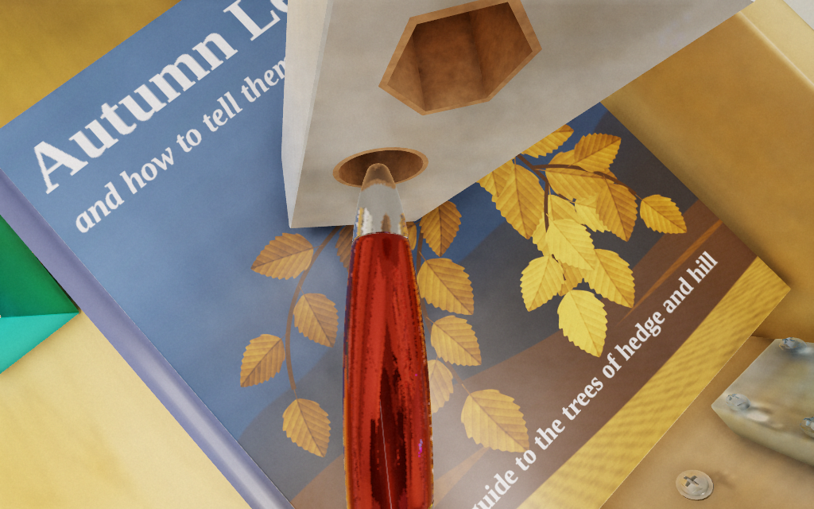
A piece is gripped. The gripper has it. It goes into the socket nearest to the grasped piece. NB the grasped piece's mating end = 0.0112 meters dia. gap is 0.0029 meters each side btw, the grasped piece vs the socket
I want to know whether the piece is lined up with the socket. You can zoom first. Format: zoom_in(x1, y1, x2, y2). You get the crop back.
zoom_in(260, 120, 520, 380)
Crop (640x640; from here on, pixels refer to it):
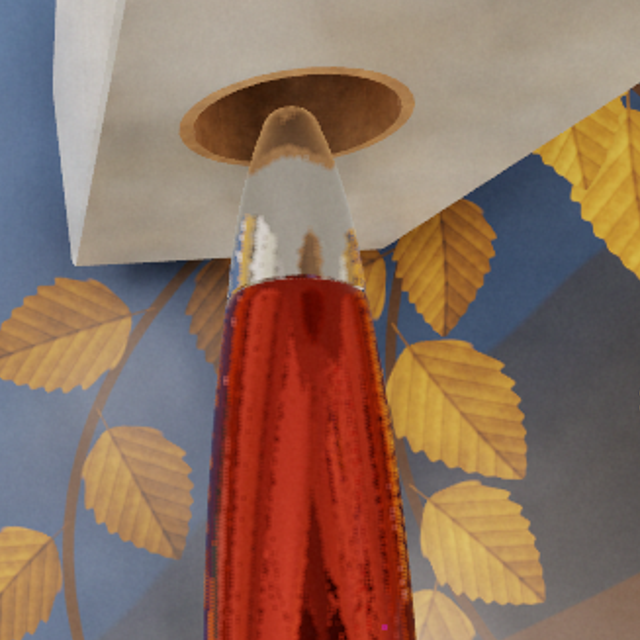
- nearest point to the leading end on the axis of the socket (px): (299, 130)
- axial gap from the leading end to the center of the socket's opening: 0.6 mm
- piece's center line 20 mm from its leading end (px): (300, 368)
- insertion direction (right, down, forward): [-0.16, -0.98, 0.12]
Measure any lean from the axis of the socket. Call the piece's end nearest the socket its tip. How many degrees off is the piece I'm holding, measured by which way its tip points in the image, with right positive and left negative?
6°
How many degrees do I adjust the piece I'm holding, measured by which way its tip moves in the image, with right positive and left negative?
-6°
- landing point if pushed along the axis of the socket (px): (289, 111)
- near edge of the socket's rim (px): (292, 76)
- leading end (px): (290, 118)
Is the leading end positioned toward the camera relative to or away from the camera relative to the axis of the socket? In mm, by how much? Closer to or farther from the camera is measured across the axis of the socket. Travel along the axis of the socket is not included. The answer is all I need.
2.6 mm toward
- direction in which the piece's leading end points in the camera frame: [-0.06, -0.95, 0.30]
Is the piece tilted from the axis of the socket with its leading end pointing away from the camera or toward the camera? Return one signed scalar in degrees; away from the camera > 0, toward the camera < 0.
11
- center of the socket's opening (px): (298, 123)
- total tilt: 12°
